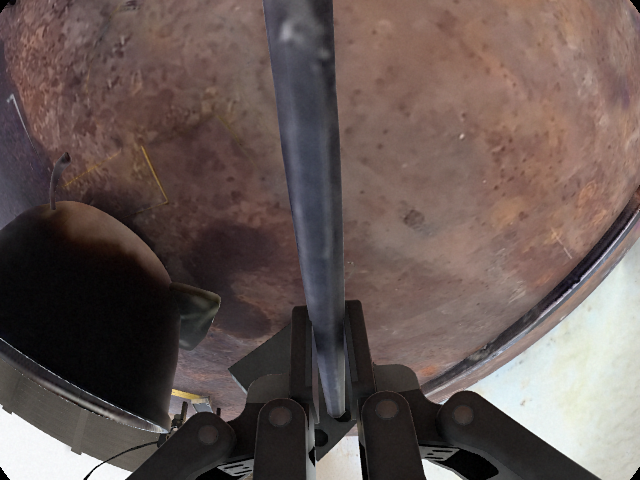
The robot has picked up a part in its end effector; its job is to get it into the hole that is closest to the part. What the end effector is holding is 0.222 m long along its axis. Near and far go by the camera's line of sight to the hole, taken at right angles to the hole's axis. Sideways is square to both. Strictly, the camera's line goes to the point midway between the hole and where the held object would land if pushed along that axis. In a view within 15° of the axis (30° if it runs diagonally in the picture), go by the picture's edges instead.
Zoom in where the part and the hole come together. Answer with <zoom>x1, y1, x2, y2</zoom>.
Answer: <zoom>270, 370, 370, 470</zoom>
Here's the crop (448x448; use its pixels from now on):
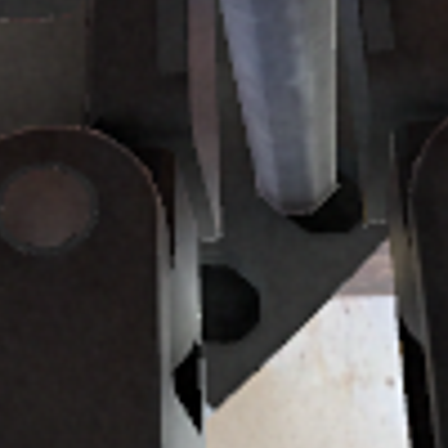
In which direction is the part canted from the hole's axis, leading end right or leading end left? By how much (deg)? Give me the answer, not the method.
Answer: right, 7.3°
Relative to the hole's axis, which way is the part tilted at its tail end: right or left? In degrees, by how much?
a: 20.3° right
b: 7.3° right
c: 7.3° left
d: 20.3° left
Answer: c
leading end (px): [295, 180]
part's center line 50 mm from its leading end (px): [285, 77]
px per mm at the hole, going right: 6.2
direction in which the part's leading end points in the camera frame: [0.07, 0.78, 0.62]
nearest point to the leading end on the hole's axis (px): [328, 184]
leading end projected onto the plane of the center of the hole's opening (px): [293, 184]
